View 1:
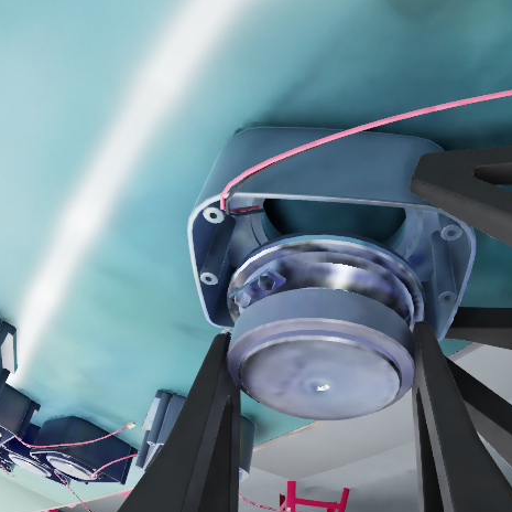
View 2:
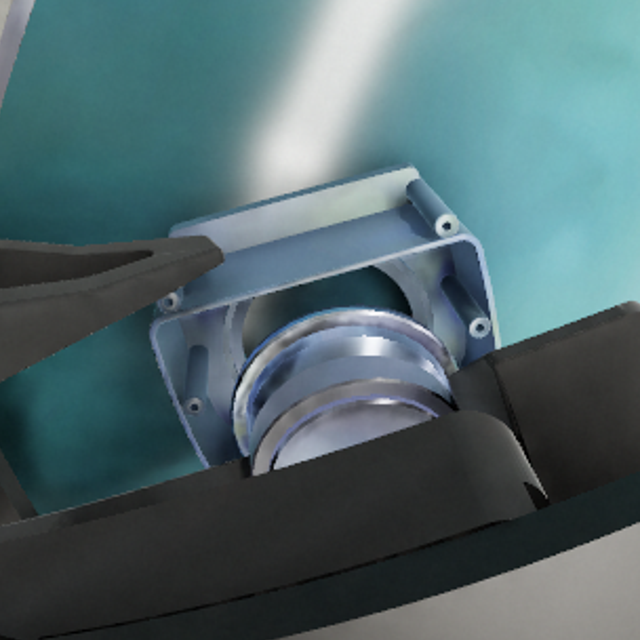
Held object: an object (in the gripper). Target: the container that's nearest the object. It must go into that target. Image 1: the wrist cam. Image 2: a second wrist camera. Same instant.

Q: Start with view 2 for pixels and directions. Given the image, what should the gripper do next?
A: It's lined up and straight, so push it straight in.
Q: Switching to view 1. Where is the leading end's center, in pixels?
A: (326, 303)
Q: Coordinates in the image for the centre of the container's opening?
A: (328, 279)
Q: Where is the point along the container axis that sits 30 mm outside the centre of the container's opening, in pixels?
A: (319, 370)
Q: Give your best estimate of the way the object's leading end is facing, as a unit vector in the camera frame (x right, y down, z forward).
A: [0.11, -0.56, 0.82]
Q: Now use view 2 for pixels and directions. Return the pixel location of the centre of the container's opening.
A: (342, 385)
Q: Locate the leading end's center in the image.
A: (347, 405)
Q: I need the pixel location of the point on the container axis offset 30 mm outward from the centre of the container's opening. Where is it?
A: (362, 462)
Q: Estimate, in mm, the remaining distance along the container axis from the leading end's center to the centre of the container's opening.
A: 8.7 mm
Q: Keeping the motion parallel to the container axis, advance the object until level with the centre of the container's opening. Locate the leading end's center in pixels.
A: (341, 386)
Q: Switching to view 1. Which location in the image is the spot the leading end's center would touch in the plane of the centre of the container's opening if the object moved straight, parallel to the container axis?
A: (328, 279)
